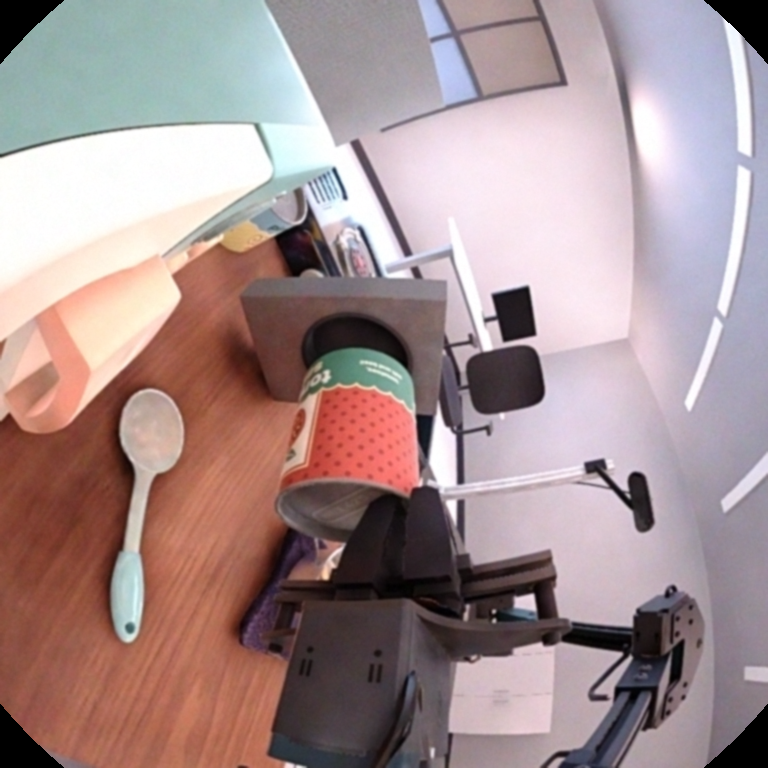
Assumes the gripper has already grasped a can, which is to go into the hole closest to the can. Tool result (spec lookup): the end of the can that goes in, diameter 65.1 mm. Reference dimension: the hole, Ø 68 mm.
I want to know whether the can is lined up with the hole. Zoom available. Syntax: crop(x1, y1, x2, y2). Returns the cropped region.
crop(220, 230, 510, 520)
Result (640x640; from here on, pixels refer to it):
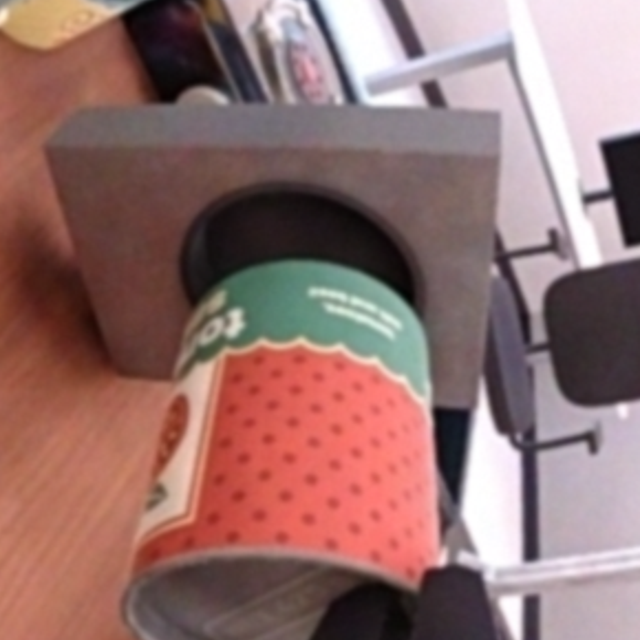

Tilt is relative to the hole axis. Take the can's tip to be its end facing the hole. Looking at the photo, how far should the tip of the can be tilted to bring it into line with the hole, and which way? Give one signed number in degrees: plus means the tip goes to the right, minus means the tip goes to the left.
7°

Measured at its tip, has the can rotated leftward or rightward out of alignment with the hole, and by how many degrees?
Leftward, 7°

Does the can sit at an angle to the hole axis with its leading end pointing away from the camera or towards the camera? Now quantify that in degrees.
away, 3°
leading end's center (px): (305, 355)
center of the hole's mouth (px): (299, 289)
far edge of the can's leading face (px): (281, 431)
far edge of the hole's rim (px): (277, 364)
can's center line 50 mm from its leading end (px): (291, 510)
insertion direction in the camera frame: [0.15, -0.68, 0.72]
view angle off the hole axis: 42°
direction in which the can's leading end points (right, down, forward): [0.01, -0.68, 0.73]
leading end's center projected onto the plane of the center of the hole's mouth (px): (323, 294)
